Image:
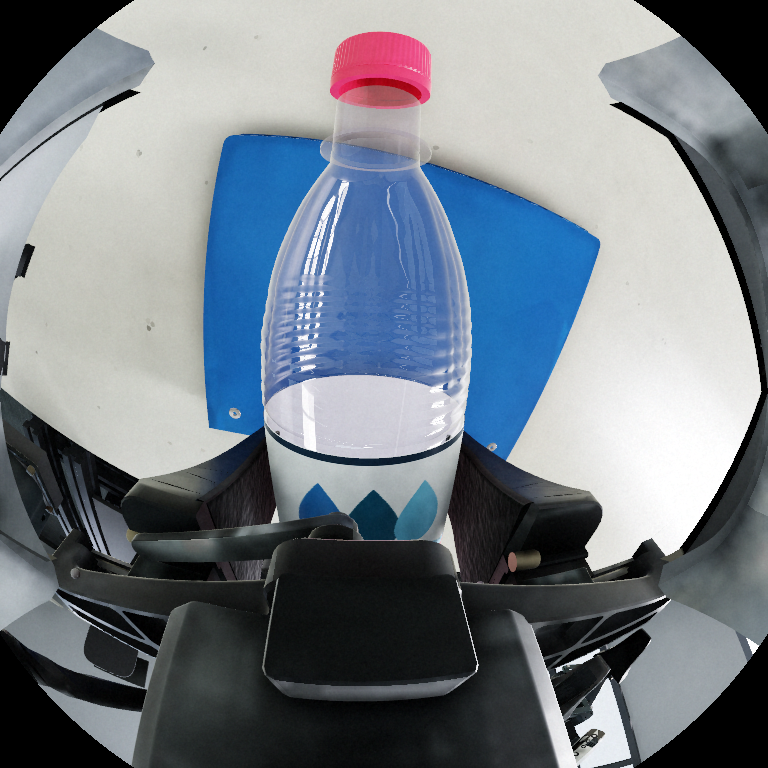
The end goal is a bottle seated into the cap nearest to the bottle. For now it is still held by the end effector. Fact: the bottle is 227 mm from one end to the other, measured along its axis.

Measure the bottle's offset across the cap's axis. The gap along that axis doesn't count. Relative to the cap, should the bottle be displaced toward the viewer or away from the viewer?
Away from the viewer
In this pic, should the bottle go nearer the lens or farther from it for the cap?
Farther
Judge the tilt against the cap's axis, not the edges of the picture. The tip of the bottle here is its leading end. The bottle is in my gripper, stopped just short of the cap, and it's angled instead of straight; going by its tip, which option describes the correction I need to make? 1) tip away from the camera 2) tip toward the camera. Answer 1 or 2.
2
